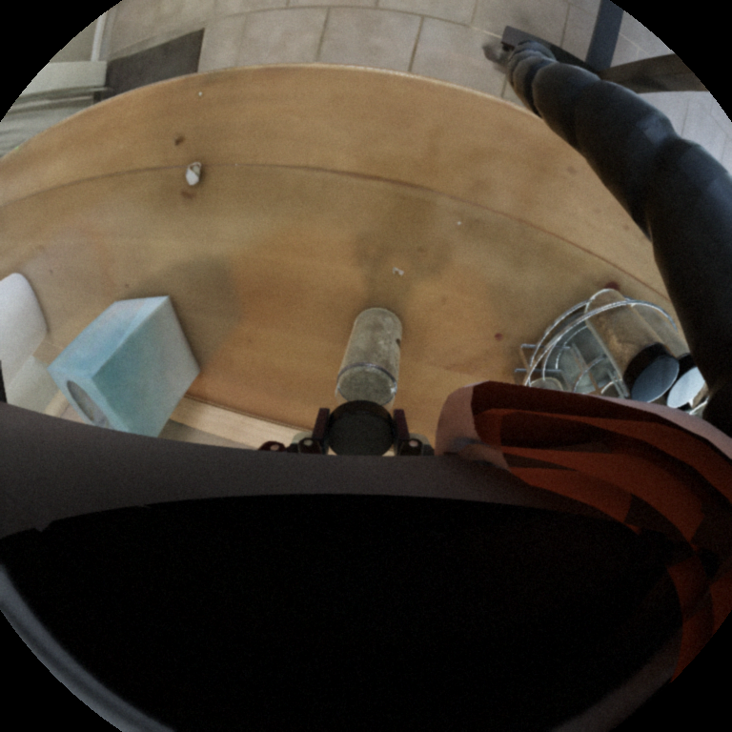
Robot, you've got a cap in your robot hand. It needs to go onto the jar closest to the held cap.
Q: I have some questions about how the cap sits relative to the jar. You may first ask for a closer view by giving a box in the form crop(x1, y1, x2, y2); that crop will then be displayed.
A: crop(280, 340, 420, 480)
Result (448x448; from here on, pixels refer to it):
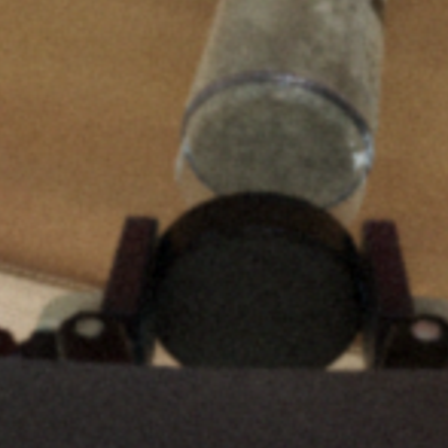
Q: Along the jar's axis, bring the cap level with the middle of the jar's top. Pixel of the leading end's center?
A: x=265, y=226
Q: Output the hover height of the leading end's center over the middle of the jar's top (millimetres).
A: 13.9 mm
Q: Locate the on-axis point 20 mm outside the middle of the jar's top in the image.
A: x=253, y=259
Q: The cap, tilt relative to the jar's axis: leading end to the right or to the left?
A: left
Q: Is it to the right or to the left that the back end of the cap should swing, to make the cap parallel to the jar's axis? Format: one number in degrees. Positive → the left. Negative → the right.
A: 8
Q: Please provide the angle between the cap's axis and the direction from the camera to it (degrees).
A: 41°
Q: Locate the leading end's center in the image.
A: x=256, y=275
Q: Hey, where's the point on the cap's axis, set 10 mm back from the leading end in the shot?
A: x=256, y=307
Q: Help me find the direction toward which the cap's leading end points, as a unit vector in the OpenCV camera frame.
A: [-0.02, -0.49, 0.87]
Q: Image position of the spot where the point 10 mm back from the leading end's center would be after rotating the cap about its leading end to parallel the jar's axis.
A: x=248, y=313
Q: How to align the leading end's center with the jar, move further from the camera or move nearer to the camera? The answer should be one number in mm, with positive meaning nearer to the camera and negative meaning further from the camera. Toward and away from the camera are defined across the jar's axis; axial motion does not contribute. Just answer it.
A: 12.8
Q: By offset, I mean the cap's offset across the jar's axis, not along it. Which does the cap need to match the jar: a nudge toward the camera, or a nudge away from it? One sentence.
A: It needs a nudge toward the camera.
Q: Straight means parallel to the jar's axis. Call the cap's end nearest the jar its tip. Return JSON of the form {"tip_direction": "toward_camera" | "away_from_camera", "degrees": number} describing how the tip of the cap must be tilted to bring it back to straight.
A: {"tip_direction": "toward_camera", "degrees": 13}
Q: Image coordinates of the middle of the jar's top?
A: x=268, y=186
